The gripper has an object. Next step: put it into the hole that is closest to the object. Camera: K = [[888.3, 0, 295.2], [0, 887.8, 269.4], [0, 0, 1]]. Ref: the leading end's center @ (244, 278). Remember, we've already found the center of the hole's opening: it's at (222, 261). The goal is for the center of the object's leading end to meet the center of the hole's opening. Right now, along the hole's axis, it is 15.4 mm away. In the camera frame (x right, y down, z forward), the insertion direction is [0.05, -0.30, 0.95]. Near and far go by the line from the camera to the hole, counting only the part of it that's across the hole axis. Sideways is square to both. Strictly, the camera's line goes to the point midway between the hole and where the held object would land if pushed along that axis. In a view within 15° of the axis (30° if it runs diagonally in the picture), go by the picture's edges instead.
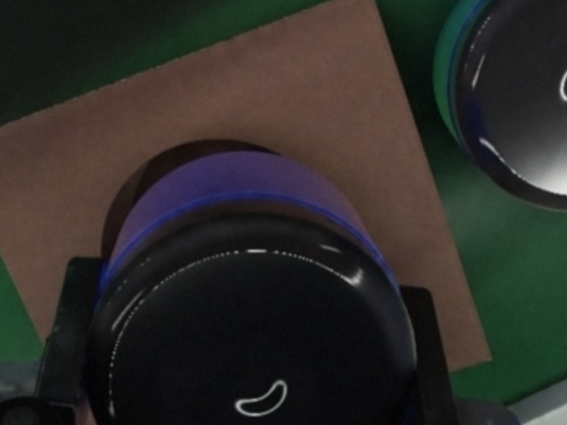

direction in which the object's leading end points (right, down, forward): [-0.09, -0.33, 0.94]
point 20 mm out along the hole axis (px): (210, 287)
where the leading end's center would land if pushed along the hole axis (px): (251, 259)
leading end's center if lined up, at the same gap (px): (213, 280)
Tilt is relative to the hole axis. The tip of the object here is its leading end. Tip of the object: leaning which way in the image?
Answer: Left
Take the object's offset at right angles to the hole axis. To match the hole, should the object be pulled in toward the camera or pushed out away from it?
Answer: Pushed out
